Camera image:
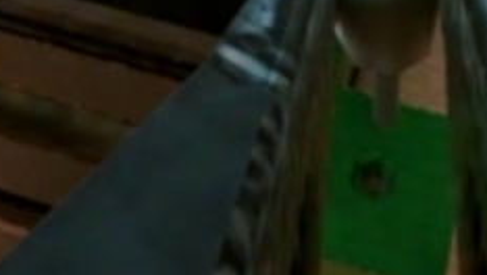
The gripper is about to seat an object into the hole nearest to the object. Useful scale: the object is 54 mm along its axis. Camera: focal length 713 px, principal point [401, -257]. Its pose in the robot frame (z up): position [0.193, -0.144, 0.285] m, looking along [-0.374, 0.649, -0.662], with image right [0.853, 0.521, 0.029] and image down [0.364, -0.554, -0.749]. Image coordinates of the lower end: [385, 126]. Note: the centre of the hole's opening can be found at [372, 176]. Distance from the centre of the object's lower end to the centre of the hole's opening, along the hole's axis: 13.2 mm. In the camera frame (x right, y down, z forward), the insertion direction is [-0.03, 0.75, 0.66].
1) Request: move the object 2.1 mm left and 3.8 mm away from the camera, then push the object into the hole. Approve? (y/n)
No. That move goes the wrong way. Tilt the object's back end 3° toward the camera, pivoting on its lower end. Move the object 2.1 mm left and 3.8 mm toward the camera. Then slide it straight in.
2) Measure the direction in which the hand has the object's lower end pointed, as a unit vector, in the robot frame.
[0.04, -0.05, -1.00]
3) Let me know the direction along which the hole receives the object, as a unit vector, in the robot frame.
[0.00, 0.00, -1.00]
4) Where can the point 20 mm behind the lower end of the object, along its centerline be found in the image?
[386, 68]
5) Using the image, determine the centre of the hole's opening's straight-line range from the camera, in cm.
15.3 cm
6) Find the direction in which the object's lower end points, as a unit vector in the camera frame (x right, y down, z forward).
[-0.02, 0.79, 0.62]
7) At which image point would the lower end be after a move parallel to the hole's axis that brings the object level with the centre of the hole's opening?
[384, 153]
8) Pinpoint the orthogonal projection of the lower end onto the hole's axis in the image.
[372, 149]
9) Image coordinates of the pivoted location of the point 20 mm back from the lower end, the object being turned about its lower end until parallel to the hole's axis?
[387, 75]
